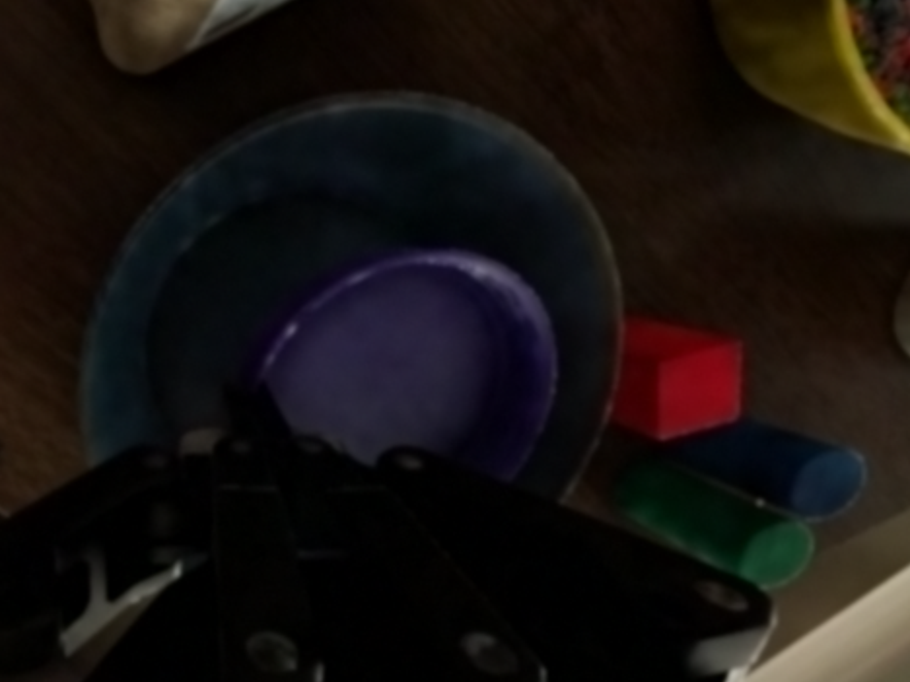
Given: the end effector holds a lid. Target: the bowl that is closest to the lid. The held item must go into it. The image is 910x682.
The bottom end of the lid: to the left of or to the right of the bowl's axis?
right
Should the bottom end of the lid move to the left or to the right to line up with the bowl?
left
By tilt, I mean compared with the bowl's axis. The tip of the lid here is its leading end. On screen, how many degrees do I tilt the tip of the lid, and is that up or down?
6°, down
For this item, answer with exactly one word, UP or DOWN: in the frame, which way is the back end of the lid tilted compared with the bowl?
DOWN
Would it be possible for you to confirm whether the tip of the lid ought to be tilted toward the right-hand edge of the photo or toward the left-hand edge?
It ought to be tilted toward the right-hand edge.
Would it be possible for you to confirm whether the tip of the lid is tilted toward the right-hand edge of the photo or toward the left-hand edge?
It is tilted toward the left-hand edge.
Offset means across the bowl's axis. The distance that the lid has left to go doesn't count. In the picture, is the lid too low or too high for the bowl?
It's too high in the picture.
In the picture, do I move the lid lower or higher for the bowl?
Move it lower in the picture.
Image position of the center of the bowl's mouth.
(352, 394)
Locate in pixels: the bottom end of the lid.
(372, 398)
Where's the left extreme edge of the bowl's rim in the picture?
(85, 401)
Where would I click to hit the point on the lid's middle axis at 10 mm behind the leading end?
(390, 412)
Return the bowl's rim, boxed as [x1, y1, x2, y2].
[87, 106, 604, 619]
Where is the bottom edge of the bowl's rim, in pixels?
(329, 620)
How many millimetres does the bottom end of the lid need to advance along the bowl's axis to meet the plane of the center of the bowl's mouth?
9.1 mm
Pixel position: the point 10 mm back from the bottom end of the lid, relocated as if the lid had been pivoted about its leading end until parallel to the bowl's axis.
(388, 408)
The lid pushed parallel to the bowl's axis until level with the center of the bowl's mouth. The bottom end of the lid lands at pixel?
(359, 389)
